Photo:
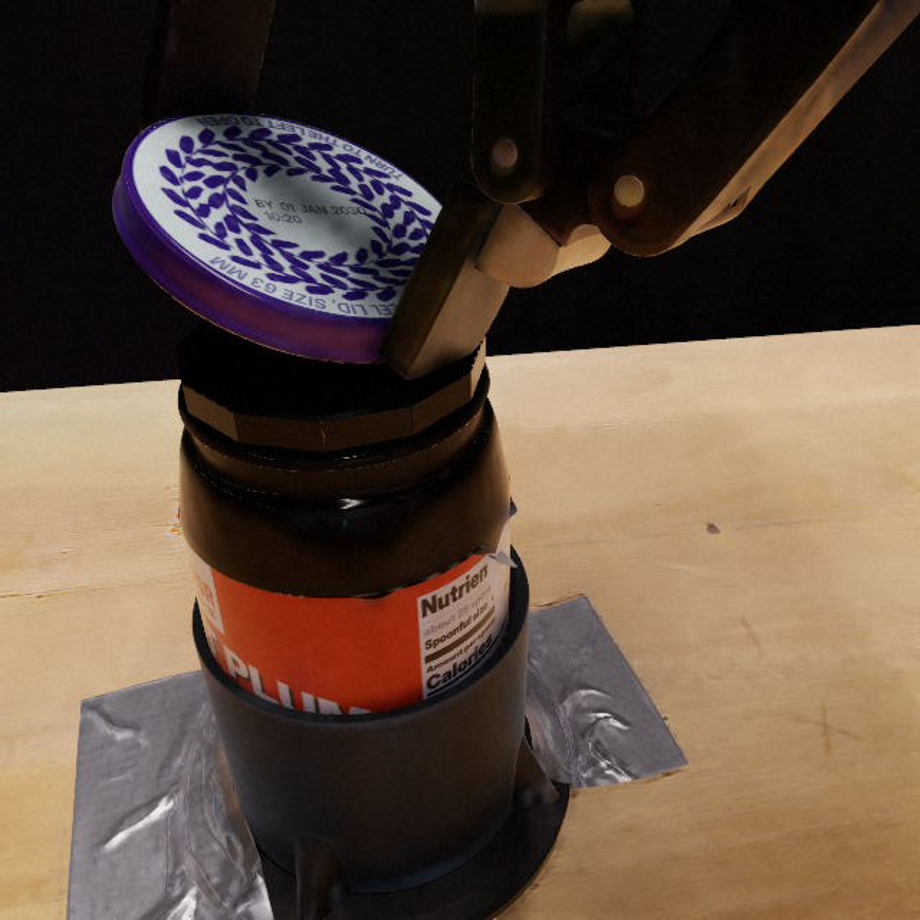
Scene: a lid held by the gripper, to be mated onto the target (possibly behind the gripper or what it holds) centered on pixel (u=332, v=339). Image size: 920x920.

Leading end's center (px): (300, 243)
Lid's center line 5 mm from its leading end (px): (307, 221)
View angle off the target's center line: 63°
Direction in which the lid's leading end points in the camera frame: [-0.38, 0.66, 0.64]
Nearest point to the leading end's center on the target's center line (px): (323, 258)
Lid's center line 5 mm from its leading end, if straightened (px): (297, 218)
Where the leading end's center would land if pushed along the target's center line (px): (310, 322)
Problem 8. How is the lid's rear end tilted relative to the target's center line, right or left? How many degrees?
21° right
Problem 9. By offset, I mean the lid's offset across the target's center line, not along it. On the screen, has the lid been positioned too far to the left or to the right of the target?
It has been positioned too far to the left.
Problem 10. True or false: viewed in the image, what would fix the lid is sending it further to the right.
True
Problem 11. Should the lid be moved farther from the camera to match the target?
No
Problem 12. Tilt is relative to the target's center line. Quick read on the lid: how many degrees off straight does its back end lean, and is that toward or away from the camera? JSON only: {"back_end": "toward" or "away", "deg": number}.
{"back_end": "toward", "deg": 13}
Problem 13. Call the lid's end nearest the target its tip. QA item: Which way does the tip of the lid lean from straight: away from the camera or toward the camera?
The tip leans 13° away from the camera.
